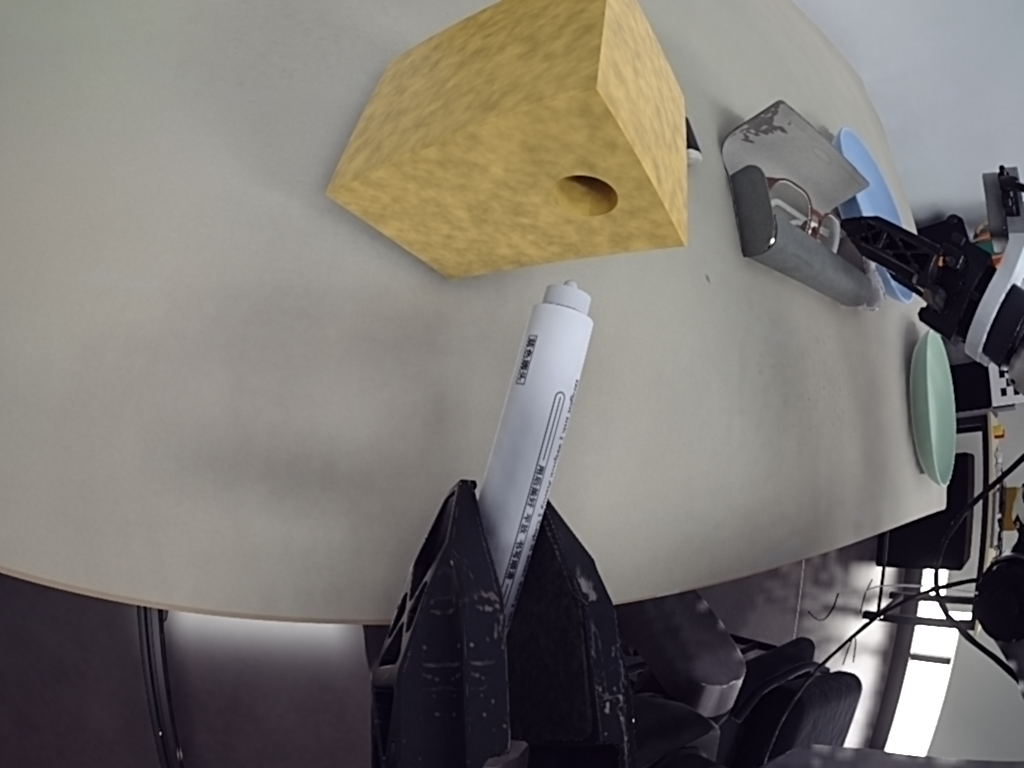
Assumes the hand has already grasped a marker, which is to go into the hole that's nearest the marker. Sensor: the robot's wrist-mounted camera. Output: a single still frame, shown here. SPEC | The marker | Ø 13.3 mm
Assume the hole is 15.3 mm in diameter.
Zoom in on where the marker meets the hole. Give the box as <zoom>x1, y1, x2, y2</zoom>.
<zoom>280, 10, 760, 490</zoom>
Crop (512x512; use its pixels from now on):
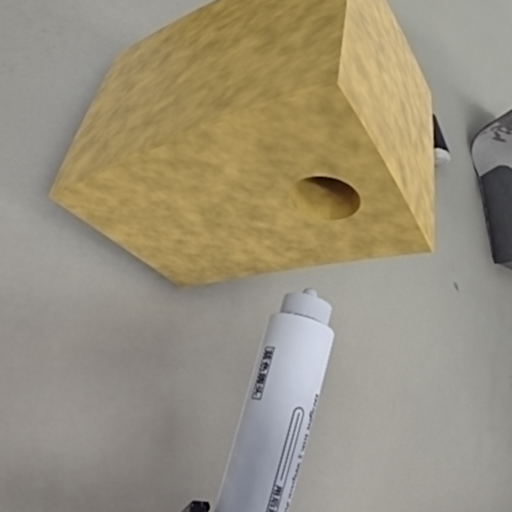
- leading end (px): (311, 288)
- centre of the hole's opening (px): (324, 199)
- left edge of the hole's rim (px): (288, 194)
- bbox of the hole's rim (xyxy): [289, 176, 360, 220]
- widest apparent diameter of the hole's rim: 72 px
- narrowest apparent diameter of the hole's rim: 43 px
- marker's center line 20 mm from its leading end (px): (286, 383)
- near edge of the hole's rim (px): (327, 176)
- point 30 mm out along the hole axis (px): (306, 326)
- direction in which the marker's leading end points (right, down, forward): [0.27, -0.96, 0.11]

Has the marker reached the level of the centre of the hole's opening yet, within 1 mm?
no
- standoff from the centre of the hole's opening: 20.3 mm
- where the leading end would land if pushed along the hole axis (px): (322, 207)
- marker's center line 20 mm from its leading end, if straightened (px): (296, 382)

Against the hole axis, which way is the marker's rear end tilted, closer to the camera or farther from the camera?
farther

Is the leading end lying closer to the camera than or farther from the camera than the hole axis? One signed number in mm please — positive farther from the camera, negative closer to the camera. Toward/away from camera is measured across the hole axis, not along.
+3.1
